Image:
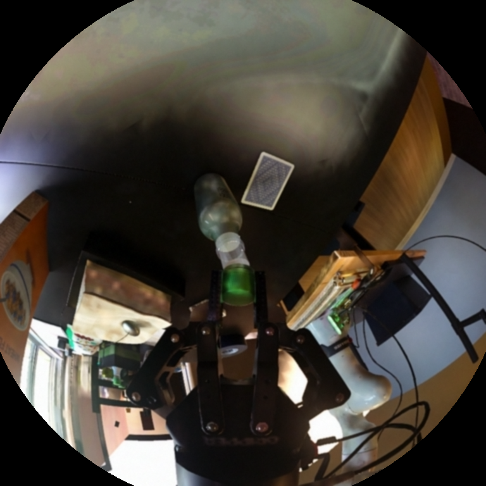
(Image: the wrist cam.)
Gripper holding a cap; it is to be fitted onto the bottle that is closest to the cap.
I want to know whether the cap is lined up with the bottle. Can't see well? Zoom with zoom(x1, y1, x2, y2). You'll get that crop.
zoom(200, 230, 300, 330)
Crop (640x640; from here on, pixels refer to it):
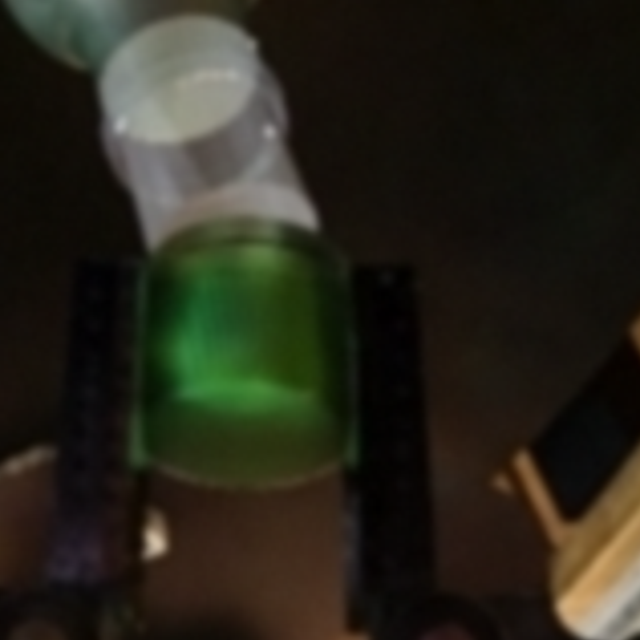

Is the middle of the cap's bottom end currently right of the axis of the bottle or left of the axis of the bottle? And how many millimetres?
0.0 mm

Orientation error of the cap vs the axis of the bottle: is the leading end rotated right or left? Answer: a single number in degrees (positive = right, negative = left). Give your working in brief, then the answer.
Leading end at (248,278)
20 mm back along its center line: (245,424)
If it were straight, that would be at (295,411)
The difference has a component of 51.9 px left
At about 9.05 px/mm, that's 51.9 / 9.05 = 5.7 mm
Its back end leans asin(5.7 / 20) = 17° that way, so its leading end points right
Answer: 17

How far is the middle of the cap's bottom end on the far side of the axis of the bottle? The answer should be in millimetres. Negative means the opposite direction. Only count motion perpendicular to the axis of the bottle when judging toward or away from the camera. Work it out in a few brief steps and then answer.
Leading end at (248,278), bottle at (236,244)
Gap along the axis ≈ 3.8 mm
Pushed straight on, it lands at (240,255)
Its miss has a component of 11.7 px away from the camera
Scale that way ≈ 5.24 px/mm
Offset = 11.7 / 5.24 = 2.2 mm
Answer: 2.2

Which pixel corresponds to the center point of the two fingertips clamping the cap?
(246,299)

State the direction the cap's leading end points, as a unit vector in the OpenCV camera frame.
[0.00, -0.71, 0.70]
